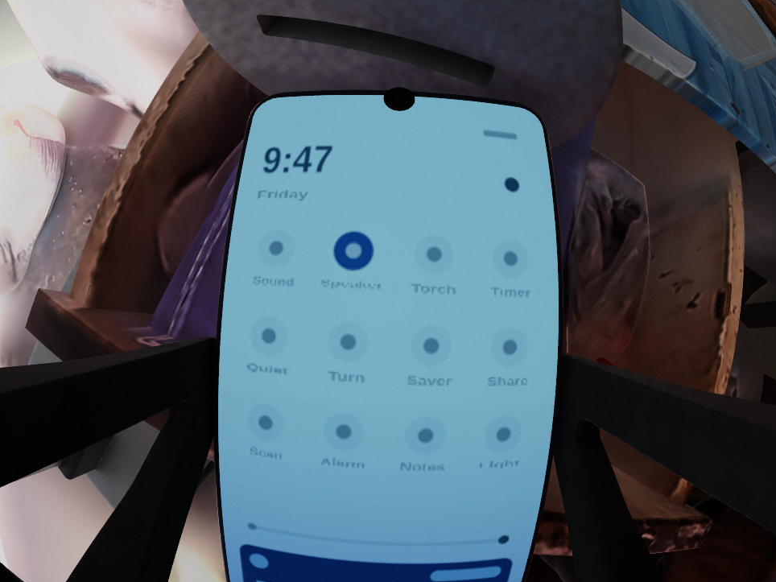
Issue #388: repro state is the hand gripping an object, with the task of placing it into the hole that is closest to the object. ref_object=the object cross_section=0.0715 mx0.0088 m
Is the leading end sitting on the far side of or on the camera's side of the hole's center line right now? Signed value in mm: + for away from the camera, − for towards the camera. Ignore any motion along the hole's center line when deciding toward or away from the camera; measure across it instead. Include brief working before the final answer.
Leading end at (399, 98), hole at (367, 41)
Gap along the axis ≈ 18.9 mm
Pushed straight in, it lands at (422, 49)
Its miss has a component of 16.7 px towards the camera
Scale that way ≈ 2.33 px/mm
Offset = 16.7 / 2.33 = 7.2 mm
Final answer: -7.2

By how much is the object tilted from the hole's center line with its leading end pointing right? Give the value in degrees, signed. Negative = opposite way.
-17

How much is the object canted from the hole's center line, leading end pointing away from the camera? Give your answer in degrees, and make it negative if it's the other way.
+7
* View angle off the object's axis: 52°
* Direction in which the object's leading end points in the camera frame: [0.05, -0.99, 0.16]
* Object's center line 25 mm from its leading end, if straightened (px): (360, 184)
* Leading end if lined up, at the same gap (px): (340, 87)
